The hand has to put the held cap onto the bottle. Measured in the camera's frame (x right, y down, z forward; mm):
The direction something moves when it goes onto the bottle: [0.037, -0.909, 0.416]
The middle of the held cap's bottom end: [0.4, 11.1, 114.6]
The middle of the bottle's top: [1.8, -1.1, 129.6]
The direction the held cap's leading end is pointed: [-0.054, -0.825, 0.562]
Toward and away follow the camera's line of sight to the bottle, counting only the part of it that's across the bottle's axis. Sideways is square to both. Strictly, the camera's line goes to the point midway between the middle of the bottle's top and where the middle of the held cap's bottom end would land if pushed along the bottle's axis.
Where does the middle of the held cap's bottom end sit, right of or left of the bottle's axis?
left
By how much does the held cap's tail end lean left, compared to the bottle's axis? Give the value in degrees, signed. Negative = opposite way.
-5
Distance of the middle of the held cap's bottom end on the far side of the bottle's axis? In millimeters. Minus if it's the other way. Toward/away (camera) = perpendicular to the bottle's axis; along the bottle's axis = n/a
-8.6
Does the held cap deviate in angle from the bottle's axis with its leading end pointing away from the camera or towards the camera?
away
